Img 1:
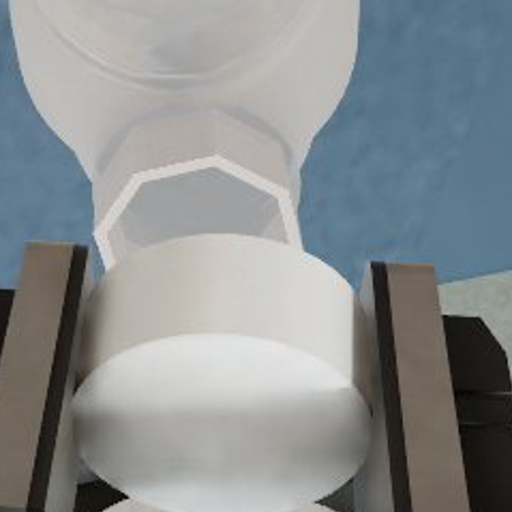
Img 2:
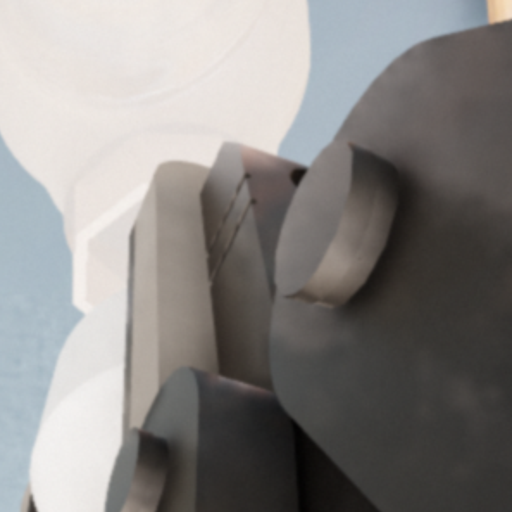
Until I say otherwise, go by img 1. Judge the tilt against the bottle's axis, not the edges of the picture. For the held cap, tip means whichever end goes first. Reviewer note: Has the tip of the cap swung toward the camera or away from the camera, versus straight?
The tip has swung 9.9° toward the camera.

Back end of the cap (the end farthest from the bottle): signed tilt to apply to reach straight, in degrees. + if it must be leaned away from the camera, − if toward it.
-9.9°

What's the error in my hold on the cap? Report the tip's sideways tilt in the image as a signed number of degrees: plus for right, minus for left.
5.4°

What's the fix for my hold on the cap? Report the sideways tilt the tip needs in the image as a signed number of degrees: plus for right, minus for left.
-5.4°

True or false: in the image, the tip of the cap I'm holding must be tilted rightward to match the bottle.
False

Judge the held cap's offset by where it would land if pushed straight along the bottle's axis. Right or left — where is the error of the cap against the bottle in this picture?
Right

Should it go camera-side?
No.

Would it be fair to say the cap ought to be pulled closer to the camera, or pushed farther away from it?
pushed
